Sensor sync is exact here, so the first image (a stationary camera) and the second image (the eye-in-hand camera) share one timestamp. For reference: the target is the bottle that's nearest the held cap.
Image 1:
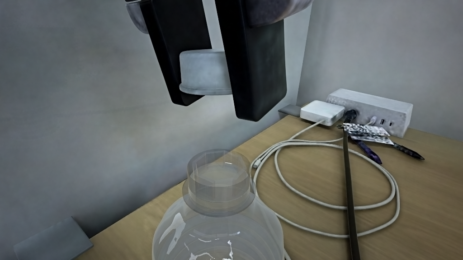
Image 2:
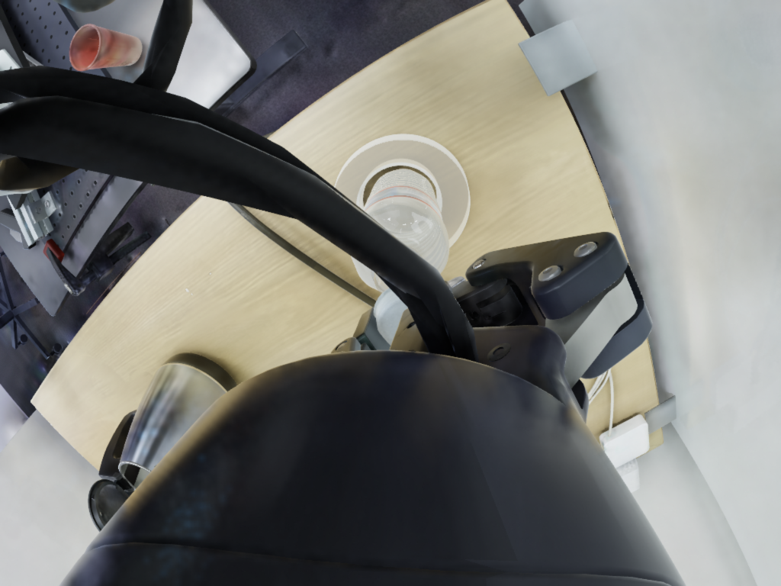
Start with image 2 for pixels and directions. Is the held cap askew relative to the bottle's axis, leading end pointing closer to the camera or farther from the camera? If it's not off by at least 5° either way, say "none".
none
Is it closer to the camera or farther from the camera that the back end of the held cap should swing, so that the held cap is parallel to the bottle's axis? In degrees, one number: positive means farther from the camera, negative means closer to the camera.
1
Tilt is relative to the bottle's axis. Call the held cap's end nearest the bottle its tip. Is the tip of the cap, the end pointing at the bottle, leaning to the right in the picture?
No
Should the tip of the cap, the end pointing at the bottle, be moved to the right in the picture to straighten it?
Yes
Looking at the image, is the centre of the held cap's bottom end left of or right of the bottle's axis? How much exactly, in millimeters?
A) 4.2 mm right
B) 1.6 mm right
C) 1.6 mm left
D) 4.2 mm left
A
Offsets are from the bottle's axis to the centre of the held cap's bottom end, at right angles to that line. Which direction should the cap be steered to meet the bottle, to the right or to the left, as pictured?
It should be steered to the left.
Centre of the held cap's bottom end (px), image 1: [221, 86]
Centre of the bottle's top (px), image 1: [219, 164]
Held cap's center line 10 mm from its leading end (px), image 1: [219, 56]
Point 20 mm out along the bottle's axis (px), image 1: [219, 119]
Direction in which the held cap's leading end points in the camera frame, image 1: [0.04, 0.93, 0.36]
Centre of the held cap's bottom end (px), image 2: [405, 311]
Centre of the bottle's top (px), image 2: [397, 279]
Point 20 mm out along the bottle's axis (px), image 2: [396, 297]
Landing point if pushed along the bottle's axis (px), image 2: [405, 282]
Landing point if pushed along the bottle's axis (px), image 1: [221, 158]
